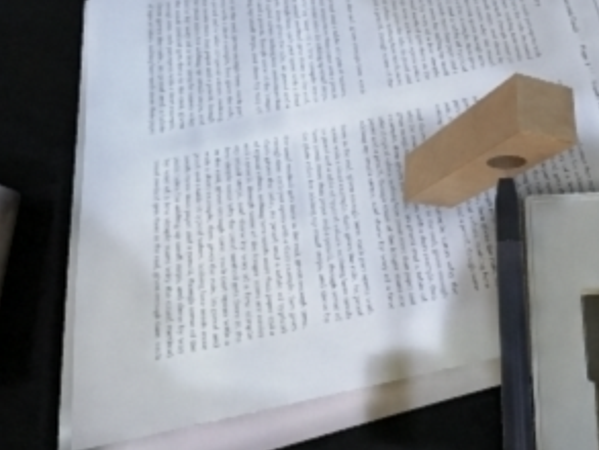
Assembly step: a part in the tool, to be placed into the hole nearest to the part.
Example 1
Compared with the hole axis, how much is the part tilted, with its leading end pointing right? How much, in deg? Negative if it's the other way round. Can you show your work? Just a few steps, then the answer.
Leading end at (505, 176)
50 mm back along its center line: (513, 341)
If it were straight, that would be at (511, 341)
The difference has a component of 1.9 px right
At about 3.46 px/mm, that's 1.9 / 3.46 = 0.5 mm
Its tail end leans asin(0.5 / 50) = 1° that way, so its leading end points left
Final answer: -1
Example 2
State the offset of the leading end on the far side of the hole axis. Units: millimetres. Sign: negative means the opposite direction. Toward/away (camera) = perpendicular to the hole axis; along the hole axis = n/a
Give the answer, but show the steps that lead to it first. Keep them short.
Leading end at (505, 176), hole at (506, 162)
Gap along the axis ≈ 5.5 mm
Pushed straight in, it lands at (505, 160)
Its miss has a component of 2.1 px closer to the camera
Scale that way ≈ 1.03 px/mm
Offset = 2.1 / 1.03 = 2.0 mm
Final answer: -2.0
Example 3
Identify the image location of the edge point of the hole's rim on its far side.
(506, 169)
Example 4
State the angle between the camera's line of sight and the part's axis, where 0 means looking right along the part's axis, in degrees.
72°
